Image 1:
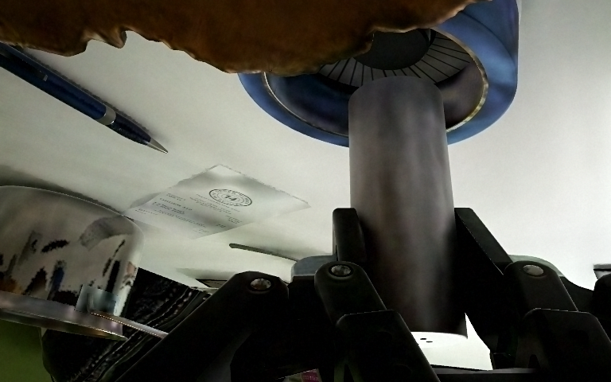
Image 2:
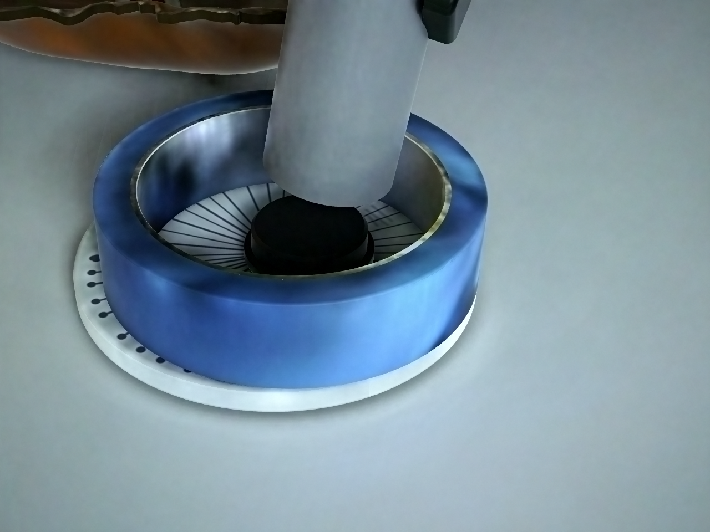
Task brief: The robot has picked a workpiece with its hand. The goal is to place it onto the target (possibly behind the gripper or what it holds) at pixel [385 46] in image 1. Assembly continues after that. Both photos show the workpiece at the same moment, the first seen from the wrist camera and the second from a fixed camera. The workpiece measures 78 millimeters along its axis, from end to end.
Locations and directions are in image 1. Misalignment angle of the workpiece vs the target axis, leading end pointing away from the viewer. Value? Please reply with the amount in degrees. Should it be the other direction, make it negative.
1
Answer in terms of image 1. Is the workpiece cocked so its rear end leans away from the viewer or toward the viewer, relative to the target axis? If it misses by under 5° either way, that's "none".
none
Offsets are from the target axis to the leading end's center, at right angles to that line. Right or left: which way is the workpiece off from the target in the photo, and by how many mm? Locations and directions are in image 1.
Right, 5.6 mm
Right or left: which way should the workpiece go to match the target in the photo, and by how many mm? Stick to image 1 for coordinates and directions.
Left, 5.6 mm
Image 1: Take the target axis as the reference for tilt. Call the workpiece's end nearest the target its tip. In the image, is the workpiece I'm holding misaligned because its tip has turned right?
No
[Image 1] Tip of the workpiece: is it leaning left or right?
Left.
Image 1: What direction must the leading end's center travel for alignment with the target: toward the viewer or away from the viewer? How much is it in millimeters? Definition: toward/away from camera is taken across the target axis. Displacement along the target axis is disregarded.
4.1 mm toward
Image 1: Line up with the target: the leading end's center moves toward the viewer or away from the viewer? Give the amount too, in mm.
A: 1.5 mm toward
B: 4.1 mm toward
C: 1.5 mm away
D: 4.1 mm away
B
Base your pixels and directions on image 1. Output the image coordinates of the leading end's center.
(394, 103)
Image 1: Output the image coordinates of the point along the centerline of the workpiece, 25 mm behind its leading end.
(398, 170)
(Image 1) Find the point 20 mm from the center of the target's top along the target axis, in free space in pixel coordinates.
(378, 95)
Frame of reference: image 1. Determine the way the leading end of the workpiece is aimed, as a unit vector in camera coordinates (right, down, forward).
[0.01, -0.91, 0.41]
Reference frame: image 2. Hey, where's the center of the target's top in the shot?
(309, 223)
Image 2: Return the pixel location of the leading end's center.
(328, 168)
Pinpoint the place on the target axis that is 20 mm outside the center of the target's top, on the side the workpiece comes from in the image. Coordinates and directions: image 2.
(310, 155)
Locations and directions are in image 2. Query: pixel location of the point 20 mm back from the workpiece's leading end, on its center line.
(343, 94)
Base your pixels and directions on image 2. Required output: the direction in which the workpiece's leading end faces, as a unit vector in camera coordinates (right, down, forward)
[-0.19, 0.78, 0.60]
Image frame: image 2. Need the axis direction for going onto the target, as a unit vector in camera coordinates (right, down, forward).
[-0.03, 0.80, 0.60]
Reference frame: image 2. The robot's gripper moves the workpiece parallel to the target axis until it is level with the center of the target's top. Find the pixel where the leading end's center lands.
(326, 236)
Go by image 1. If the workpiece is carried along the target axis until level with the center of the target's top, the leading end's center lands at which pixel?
(400, 55)
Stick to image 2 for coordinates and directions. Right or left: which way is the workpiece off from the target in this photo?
It's off to the right.
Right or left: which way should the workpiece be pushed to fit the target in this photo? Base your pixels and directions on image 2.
It should be pushed to the left.
